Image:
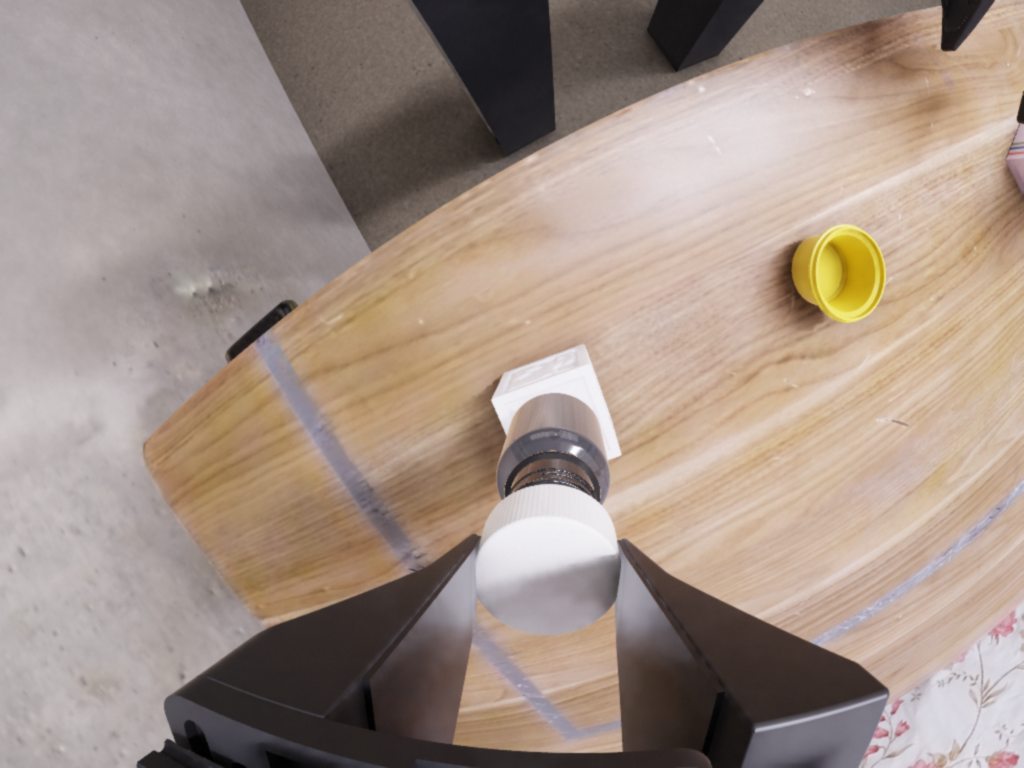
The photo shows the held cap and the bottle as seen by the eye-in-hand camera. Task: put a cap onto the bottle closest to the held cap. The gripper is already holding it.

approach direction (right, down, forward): [0.10, -0.28, 0.96]

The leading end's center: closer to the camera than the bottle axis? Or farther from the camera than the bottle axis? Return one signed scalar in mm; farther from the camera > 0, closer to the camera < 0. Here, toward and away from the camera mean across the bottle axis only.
-11.7

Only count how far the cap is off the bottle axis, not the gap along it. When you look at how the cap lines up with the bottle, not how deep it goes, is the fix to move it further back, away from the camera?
Yes
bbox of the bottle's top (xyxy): [503, 479, 598, 558]
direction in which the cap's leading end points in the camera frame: [0.10, -0.20, 0.97]

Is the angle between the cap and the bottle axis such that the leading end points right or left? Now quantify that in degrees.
0°
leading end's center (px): (548, 543)
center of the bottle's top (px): (551, 521)
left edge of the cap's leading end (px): (482, 539)
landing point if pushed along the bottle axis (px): (551, 492)

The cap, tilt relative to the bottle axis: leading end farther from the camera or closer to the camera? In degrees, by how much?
farther, 4°
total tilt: 4°
